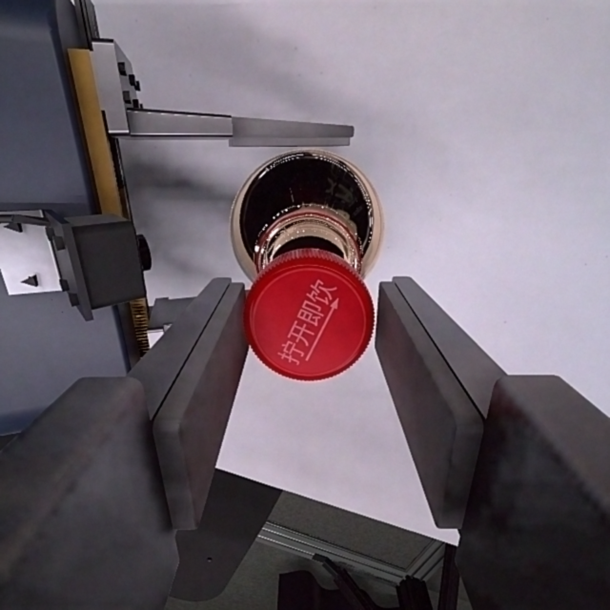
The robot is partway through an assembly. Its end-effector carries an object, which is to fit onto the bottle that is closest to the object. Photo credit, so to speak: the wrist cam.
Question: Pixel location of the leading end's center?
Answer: [308, 307]

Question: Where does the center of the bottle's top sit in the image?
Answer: [309, 277]

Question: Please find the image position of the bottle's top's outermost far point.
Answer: [310, 322]

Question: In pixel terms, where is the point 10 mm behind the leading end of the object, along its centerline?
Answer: [308, 320]

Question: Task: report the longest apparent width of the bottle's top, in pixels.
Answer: 97

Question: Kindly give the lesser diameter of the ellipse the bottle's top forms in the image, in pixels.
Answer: 92

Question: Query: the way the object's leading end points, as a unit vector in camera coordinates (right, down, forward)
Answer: [0.00, -0.28, 0.96]

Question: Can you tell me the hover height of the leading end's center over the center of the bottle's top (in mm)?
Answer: 5.6

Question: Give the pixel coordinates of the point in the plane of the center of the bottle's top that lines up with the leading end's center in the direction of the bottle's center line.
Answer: [308, 299]

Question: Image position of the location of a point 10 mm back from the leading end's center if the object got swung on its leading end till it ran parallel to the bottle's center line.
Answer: [309, 324]

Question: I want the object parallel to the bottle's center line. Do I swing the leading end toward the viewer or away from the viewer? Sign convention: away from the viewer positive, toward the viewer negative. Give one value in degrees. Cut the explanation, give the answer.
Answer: -6

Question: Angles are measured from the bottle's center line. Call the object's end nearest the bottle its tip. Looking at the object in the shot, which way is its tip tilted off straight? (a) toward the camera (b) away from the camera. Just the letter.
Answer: b

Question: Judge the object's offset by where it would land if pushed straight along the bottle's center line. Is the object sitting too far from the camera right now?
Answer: Yes

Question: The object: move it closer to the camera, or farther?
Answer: Closer
